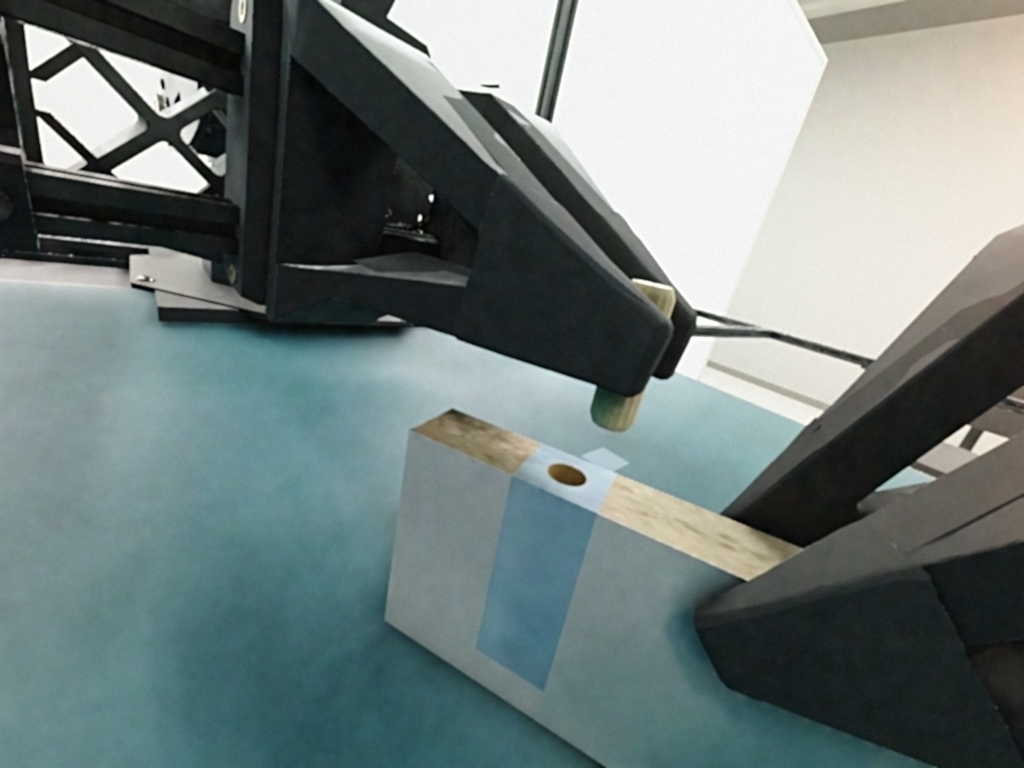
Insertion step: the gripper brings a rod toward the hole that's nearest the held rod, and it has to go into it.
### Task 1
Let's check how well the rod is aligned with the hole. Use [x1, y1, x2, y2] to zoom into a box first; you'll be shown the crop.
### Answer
[410, 190, 800, 580]
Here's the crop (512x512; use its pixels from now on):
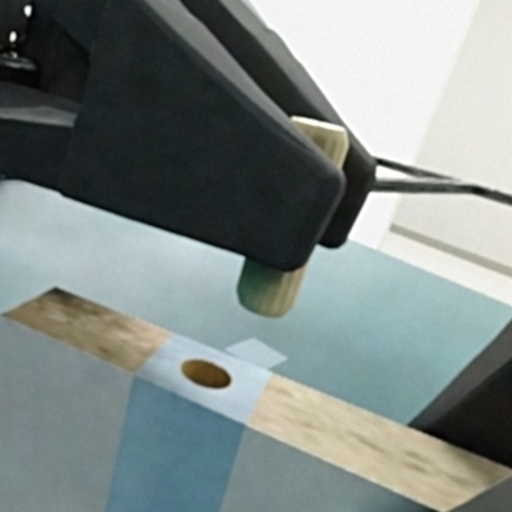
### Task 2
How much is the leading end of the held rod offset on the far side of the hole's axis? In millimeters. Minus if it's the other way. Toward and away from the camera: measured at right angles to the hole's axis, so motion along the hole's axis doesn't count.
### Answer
-2
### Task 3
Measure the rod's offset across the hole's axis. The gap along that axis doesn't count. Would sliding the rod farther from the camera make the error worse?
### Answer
No
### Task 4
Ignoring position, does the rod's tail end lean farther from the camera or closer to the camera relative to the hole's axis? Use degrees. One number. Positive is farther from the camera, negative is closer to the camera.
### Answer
0
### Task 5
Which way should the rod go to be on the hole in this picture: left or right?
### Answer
left
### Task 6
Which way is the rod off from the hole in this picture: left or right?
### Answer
right
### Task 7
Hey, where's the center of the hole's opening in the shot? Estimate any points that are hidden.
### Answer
(206, 373)
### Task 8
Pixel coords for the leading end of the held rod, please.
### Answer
(261, 307)
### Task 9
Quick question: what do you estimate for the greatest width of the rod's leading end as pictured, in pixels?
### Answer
60 px
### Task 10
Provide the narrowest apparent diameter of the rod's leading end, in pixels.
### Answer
21 px
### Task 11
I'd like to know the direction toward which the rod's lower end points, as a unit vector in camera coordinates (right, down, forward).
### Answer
[-0.20, 0.92, 0.33]
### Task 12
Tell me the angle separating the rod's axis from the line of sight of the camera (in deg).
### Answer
69 degrees
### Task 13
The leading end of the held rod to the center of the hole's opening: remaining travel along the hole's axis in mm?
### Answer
14 mm
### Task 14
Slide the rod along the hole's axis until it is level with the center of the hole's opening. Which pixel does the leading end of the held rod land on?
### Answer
(233, 390)
